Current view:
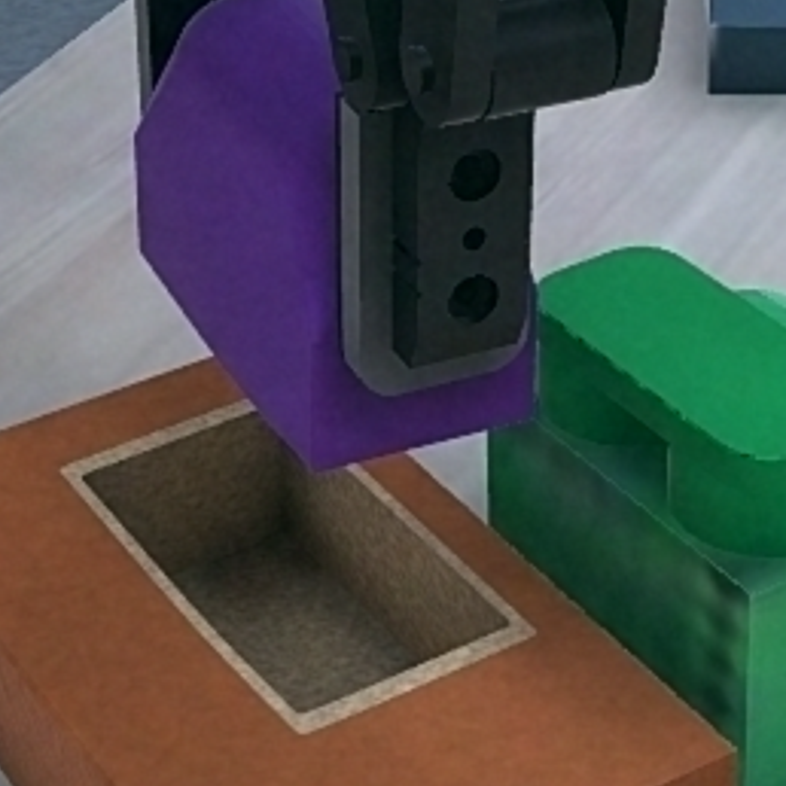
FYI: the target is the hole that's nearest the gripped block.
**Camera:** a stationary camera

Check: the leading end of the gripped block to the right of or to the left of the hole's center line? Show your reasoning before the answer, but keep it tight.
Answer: Lower end at [323, 336], hole at [284, 547]
Gap along the axis ≈ 31.6 mm
Pushed straight in, it lands at [337, 529]
Its miss has a component of 54.0 px to the right
Scale that way ≈ 7.24 px/mm
Offset = 54.0 / 7.24 = 7.5 mm
So: Right
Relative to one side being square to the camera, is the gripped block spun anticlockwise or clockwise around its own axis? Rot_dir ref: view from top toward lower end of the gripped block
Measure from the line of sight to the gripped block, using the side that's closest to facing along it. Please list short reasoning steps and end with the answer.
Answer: Across its lower end, its midline runs from [213, 360] to [429, 313]
Square to the camera, that would run from [205, 336] to [440, 336]
So it's rolled about 23° anticlockwise
So: Anticlockwise
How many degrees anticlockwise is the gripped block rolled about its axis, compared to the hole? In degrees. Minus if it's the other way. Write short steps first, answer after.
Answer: Across its lower end, its midline runs from [213, 360] to [429, 313]
Matched to the hole, that would run from [219, 366] to [423, 307]
So it's rolled about 6° clockwise
So: -6
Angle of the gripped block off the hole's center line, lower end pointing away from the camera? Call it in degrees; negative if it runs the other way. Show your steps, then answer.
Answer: If it were straight, the gripped block would be seen about 58° from end-on
It's seen about 60° from end-on
Its top leans 60 - 58 = 2° further from the camera, so its lower end points nearer to the camera
So: -2
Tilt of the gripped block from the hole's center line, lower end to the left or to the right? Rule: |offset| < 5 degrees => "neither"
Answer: neither
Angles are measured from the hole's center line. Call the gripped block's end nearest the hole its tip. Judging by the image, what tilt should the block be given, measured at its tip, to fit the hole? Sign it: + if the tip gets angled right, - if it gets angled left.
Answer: 4°
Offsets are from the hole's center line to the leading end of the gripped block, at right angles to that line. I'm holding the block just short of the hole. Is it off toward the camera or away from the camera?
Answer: It's off away from the camera.
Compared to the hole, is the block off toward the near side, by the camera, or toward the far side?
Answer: Toward the far side, 3.1 mm.
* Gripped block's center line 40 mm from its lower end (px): [324, 60]
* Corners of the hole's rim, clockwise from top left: [75, 475], [277, 402], [515, 626], [293, 718]
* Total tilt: 4 degrees
